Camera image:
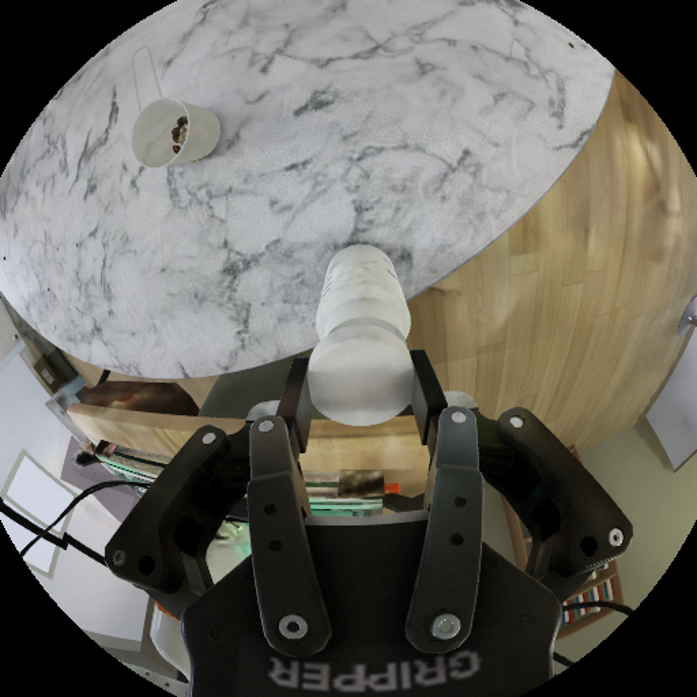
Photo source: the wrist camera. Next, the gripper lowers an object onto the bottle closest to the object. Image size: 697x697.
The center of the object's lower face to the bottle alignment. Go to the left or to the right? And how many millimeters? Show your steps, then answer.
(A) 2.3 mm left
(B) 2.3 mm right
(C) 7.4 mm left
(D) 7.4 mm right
Leading end at (360, 371), bottle at (365, 353)
Gap along the axis ≈ 10.6 mm
Pushed straight on, it lands at (360, 355)
Its miss has a component of 4.7 px to the left
Scale that way ≈ 2.08 px/mm
Offset = 4.7 / 2.08 = 2.3 mm
So: B

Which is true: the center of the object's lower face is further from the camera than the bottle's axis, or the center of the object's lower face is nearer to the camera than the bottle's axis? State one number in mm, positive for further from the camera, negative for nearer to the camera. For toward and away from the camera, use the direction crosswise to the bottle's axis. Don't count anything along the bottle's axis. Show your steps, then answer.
Leading end at (360, 371), bottle at (365, 353)
Gap along the axis ≈ 10.6 mm
Pushed straight on, it lands at (360, 355)
Its miss has a component of 2.6 px further from the camera
Scale that way ≈ 1.6 px/mm
Offset = 2.6 / 1.6 = 1.6 mm
So: 1.6

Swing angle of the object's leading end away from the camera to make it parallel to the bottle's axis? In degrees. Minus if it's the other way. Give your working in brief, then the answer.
If it were straight, the object would be seen about 44° from end-on
It's seen about 36° from end-on
Its back end leans 44 - 36 = 8° nearer to the camera, so its leading end points further from the camera
So: -8

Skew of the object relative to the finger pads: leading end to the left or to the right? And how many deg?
1 degree right
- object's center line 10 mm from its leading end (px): (361, 384)
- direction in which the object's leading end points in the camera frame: [0.02, -0.52, 0.86]
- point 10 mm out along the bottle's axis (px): (365, 367)
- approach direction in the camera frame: [0.02, -0.63, 0.78]
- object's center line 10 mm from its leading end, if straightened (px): (361, 387)
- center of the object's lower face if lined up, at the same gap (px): (365, 368)
